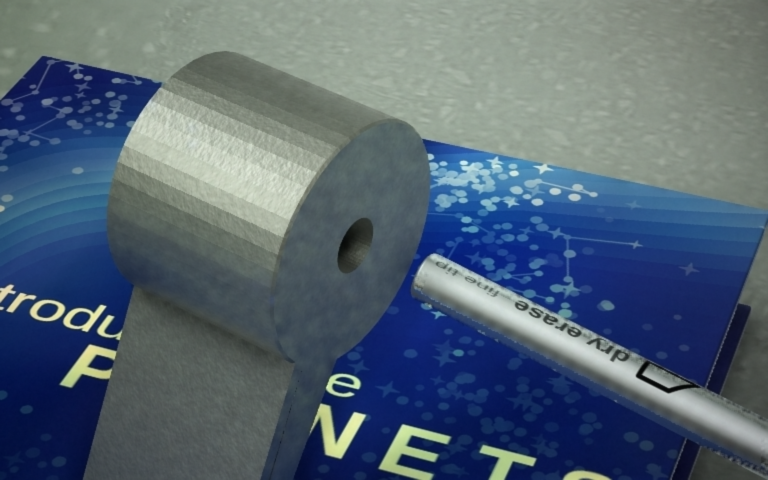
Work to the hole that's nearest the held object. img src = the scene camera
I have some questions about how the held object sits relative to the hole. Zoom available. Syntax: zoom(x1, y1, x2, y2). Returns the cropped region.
zoom(270, 130, 570, 430)
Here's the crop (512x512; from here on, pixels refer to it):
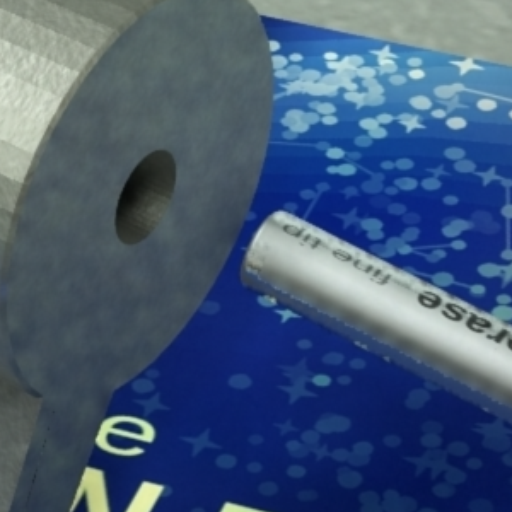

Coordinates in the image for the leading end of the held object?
(259, 246)

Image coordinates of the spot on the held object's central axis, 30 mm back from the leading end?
(491, 363)

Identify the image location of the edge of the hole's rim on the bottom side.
(124, 244)

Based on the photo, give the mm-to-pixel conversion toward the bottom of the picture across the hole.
8.7

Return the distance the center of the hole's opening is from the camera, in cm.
39.3 cm

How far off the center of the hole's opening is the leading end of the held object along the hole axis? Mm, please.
15.6 mm

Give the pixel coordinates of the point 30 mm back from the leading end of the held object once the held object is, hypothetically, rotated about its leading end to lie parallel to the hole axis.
(484, 348)

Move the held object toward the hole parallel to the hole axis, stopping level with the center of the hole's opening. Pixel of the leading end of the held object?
(149, 196)

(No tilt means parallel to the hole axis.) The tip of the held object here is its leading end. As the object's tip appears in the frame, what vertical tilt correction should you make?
Tip tilted down

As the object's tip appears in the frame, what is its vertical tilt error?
Tip tilted up

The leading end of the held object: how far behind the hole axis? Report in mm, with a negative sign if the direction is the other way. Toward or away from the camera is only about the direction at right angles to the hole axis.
+0.7

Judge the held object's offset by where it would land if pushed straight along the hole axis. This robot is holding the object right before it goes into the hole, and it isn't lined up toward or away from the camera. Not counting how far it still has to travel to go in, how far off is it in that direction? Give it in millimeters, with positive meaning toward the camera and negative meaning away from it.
-0.7 mm

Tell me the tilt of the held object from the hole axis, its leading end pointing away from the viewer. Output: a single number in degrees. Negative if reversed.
-8

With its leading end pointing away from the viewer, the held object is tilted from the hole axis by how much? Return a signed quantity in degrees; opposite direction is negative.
-8
